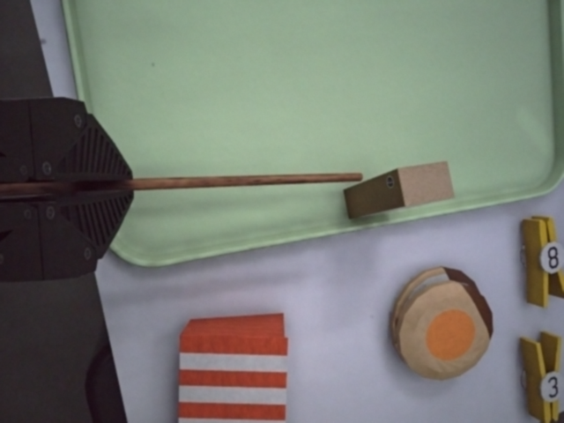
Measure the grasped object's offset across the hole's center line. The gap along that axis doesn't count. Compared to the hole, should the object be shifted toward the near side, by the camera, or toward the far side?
Toward the near side, 8.0 mm.
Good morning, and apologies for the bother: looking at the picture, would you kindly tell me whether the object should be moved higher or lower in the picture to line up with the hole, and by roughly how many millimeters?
Lower, by 5.4 mm
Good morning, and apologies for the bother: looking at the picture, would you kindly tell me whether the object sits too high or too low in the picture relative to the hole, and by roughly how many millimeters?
Too high, by 5.4 mm
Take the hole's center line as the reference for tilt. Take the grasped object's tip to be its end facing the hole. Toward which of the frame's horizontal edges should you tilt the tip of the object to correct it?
Toward the top edge
